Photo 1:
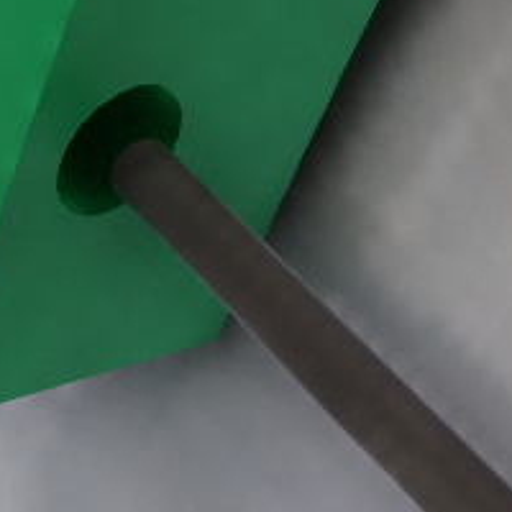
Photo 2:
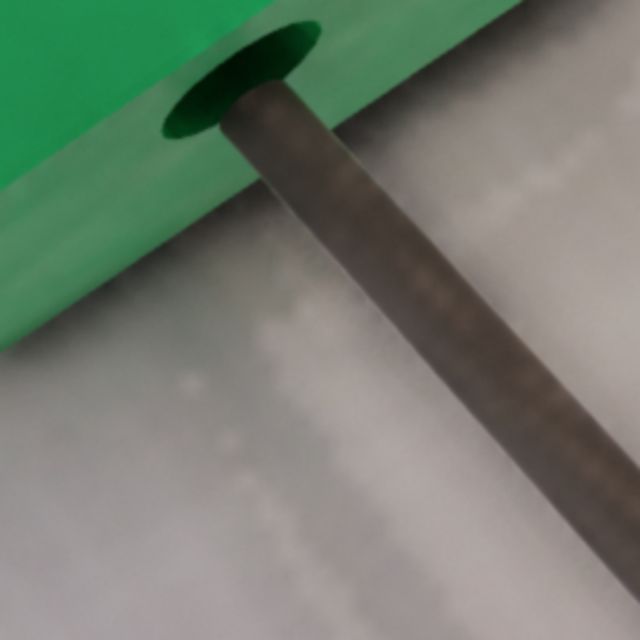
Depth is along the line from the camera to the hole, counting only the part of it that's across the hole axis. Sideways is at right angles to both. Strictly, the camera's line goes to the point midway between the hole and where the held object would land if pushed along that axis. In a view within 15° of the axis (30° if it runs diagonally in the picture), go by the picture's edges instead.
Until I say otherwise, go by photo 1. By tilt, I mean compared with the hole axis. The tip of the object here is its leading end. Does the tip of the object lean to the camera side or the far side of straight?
It leans to the far side, by 7°.
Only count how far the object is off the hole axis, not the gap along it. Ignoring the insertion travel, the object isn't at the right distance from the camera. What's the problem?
It's too far from the camera.
